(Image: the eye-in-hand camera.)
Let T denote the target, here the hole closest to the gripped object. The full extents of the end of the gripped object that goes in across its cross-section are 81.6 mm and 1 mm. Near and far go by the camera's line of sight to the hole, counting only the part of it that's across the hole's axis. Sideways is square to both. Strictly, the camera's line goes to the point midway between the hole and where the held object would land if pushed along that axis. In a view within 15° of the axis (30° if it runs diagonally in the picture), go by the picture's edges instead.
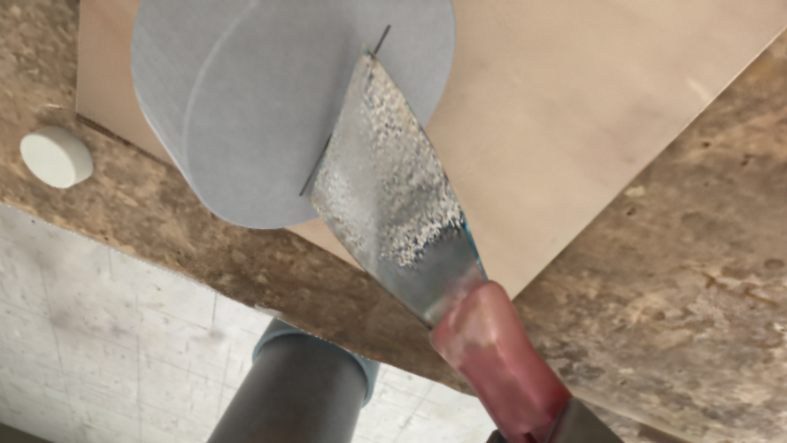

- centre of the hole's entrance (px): [339, 121]
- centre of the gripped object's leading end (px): [332, 135]
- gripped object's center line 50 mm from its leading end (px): [398, 227]
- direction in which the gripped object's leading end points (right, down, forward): [-0.54, -0.78, 0.32]
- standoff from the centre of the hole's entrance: 3 mm
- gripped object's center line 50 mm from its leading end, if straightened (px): [407, 220]
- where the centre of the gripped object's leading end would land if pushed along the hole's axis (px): [328, 130]
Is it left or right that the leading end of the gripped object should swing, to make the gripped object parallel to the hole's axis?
left
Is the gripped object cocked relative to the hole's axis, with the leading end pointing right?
yes
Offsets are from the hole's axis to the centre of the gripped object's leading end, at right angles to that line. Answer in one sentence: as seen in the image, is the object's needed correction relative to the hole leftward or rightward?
Its needed correction is rightward.
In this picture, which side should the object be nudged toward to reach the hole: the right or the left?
It should be nudged toward the right.
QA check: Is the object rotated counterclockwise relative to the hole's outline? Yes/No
Yes
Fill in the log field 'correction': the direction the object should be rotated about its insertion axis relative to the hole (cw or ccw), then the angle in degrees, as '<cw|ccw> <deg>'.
cw 14
